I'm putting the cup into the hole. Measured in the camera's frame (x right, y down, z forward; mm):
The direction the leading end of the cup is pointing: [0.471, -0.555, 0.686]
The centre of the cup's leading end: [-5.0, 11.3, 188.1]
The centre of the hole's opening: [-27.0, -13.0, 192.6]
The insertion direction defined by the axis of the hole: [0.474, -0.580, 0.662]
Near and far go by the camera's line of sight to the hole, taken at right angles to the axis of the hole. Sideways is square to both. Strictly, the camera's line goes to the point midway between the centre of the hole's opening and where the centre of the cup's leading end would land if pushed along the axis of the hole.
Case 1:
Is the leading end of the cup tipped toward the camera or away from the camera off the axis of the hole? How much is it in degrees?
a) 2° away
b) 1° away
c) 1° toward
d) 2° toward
a
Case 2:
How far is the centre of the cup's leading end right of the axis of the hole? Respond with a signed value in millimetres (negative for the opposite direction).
32.2
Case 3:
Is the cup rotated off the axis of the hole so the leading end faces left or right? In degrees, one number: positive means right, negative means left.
1
